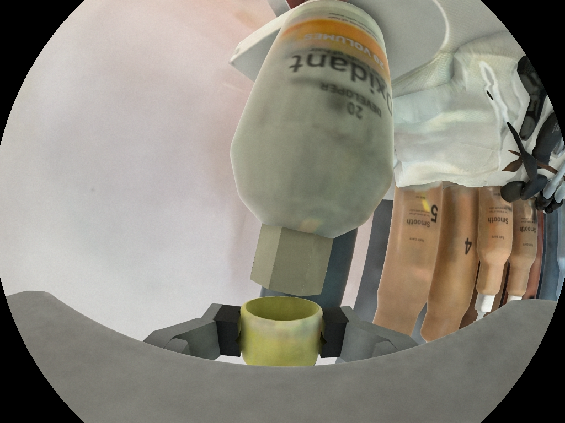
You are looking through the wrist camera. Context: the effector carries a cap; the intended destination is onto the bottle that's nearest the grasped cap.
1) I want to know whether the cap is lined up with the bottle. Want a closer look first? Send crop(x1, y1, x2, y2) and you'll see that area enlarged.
crop(240, 210, 400, 370)
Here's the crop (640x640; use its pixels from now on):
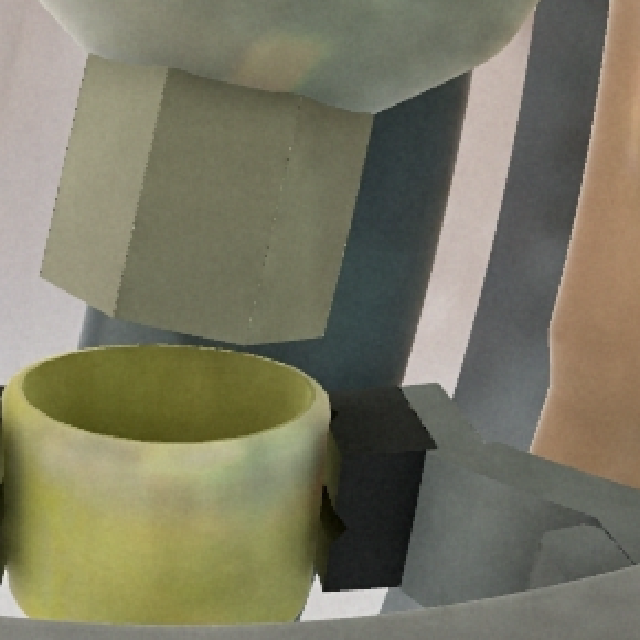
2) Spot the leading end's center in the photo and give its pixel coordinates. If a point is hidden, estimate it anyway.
[166, 386]
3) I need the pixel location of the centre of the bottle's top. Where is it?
[183, 296]
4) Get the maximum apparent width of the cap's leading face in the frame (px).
329 px
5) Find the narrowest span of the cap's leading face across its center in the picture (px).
109 px
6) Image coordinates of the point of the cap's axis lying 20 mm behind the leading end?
[160, 546]
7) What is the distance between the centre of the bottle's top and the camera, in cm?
7.9 cm
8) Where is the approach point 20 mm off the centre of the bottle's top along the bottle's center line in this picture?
[140, 474]
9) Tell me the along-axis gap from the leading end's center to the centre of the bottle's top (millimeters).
10.9 mm
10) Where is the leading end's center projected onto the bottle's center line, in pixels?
[159, 397]
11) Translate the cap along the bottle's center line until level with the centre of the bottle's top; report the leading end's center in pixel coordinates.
[189, 289]
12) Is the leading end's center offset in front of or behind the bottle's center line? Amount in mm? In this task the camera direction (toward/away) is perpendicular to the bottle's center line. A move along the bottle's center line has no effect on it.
Behind, 3.7 mm
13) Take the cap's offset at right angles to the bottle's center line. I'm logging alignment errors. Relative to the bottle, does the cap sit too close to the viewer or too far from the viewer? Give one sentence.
It sits too far from the viewer.
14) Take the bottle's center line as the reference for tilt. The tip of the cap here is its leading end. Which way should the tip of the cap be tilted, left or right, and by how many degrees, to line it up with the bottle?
Right, 10 degrees
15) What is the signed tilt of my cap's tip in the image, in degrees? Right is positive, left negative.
-10°
